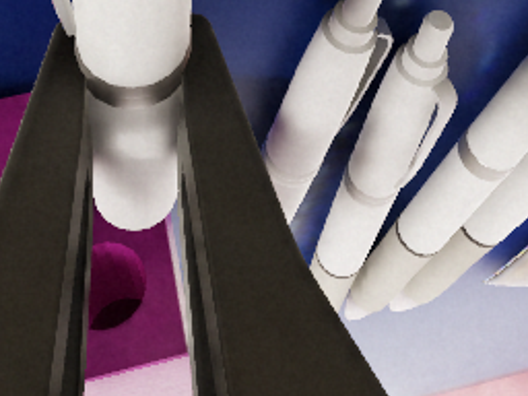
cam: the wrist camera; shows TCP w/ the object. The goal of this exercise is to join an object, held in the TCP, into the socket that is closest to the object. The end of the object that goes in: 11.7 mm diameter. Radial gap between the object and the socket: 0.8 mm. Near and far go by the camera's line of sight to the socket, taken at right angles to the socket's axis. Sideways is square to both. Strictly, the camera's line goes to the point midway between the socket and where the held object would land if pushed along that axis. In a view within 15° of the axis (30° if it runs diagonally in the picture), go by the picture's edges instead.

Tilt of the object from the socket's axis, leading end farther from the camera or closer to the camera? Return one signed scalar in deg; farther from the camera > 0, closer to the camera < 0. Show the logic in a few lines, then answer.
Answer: Leading end at (135, 187)
30 mm back along its center line: (132, 87)
If it were straight, that would be at (102, 70)
The difference has a component of 25.3 px closer to the camera
At about 7.59 px/mm, that's 25.3 / 7.59 = 3.3 mm
Its rear end leans asin(3.3 / 30) = 6° that way, so its leading end points farther from the camera
=> 6
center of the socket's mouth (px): (104, 285)
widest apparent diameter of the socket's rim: 92 px
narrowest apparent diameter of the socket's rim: 80 px
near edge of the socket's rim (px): (117, 326)
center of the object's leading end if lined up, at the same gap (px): (74, 210)
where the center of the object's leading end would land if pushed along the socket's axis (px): (157, 264)
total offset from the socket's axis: 8.6 mm
